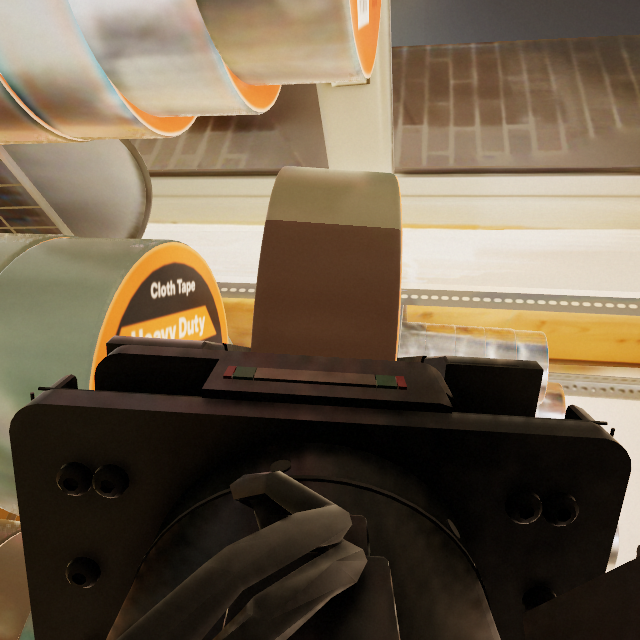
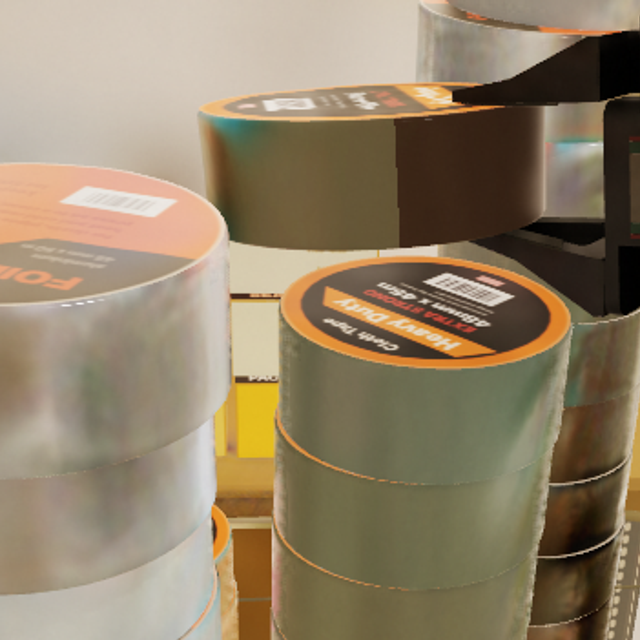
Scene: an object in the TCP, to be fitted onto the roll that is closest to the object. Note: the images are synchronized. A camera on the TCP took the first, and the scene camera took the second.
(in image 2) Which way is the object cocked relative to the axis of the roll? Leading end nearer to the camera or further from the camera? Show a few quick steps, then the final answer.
If it were straight, the object would be seen about 72° from end-on
It's seen about 80° from end-on
Its back end leans 80 - 72 = 8° further from the camera, so its leading end points nearer to the camera
Final answer: nearer
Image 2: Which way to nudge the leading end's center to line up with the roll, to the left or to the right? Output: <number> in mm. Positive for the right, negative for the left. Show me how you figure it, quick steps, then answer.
Leading end at [378, 217], roll at [426, 306]
Gap along the axis ≈ 43.5 mm
Pushed straight on, it lands at [374, 319]
Its miss has a component of 51.1 px to the left
Scale that way ≈ 2.38 px/mm
Offset = 51.1 / 2.38 = 21.5 mm
Final answer: +21.5
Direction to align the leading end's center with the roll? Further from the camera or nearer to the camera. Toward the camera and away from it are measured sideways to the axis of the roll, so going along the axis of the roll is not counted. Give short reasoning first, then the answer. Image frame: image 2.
Image 2: leading end at [378, 217], roll at [426, 306]
Image 1: leading end at [275, 326], roll at [177, 382]
Let g be the gap along the axis, d the offset away from image 2's camera, and s the offset to the right in image 2
s ≈ -21.5 mm
In image 2 it looks 33.8 mm out along the axis: 0.93 g + 0.38 d + 0.01 s = 33.8
In image 1 it looks -27.3 mm across the axis (down is positive): 0.55 d + 0.84 s = -27.3
Solving: g = 43.4 mm, d = -16.8 mm
Final answer: further
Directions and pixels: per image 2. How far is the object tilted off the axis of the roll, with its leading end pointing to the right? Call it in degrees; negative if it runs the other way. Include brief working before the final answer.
Leading end at [378, 217]
30 mm back along its center line: [373, 139]
If it were straight, that would be at [380, 141]
The difference has a component of 7.5 px to the left
At about 2.59 px/mm, that's 7.5 / 2.59 = 2.9 mm
Its back end leans asin(2.9 / 30) = 6° that way, so its leading end points to the right
Final answer: +6
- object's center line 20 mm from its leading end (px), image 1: [322, 329]
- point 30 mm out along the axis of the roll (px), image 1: [241, 388]
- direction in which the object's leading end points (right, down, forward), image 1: [-1.00, -0.07, 0.03]
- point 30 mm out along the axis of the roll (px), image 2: [430, 238]
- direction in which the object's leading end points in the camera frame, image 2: [0.03, 0.92, 0.40]
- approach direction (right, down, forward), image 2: [-0.07, 0.85, 0.52]
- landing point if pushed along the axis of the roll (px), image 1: [181, 321]
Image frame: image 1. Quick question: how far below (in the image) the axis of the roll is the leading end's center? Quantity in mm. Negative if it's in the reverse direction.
-27.4
